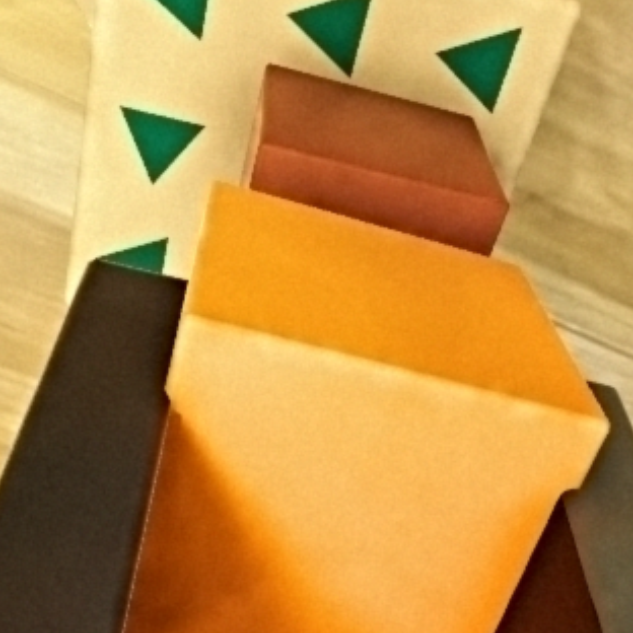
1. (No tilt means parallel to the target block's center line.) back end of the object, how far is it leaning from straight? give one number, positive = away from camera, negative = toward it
-6°
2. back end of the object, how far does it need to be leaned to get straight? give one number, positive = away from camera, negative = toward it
+6°
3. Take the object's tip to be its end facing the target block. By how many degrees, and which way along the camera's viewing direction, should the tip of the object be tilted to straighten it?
6° toward the camera
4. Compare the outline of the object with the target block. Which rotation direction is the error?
Clockwise
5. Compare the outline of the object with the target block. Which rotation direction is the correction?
Counterclockwise
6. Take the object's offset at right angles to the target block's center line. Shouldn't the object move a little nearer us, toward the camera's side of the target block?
No
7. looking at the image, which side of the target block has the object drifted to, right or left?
left
